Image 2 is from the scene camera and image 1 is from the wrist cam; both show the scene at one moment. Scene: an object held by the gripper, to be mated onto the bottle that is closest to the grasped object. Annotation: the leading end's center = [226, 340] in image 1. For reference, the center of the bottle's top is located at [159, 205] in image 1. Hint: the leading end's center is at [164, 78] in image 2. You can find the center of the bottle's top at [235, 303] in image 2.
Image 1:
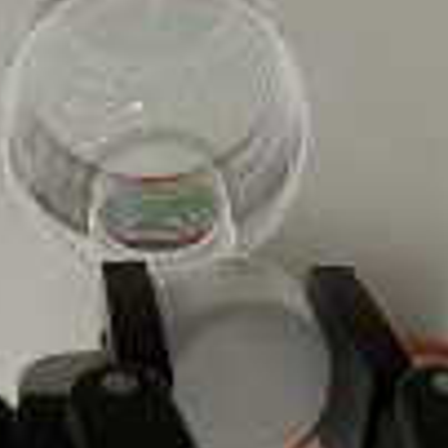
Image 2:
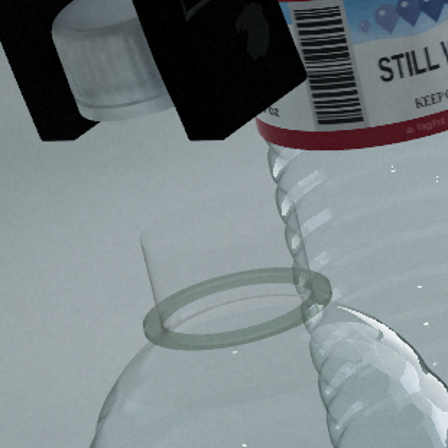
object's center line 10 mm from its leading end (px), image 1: [236, 372]
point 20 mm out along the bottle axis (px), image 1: [162, 260]
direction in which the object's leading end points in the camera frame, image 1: [-0.02, -0.44, 0.90]
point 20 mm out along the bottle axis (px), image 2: [208, 182]
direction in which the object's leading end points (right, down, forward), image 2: [0.35, 0.87, 0.36]
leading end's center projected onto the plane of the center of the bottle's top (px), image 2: [212, 283]
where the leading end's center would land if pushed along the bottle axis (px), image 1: [212, 236]

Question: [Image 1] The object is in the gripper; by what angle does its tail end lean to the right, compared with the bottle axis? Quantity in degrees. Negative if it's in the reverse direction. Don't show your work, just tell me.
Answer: 4.7

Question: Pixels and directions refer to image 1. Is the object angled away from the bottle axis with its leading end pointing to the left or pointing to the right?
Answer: left

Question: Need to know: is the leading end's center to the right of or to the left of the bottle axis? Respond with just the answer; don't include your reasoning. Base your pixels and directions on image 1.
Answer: right

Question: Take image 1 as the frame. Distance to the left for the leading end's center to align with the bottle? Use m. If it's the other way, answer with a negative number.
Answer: 0.0090

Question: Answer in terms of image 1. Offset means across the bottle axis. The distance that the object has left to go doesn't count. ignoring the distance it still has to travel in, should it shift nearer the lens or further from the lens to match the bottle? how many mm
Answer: nearer the lens, 7.2 mm

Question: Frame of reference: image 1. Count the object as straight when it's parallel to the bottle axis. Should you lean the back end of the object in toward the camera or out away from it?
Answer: away

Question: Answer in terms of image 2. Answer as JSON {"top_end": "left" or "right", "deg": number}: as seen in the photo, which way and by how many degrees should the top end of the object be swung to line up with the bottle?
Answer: {"top_end": "right", "deg": 7.2}
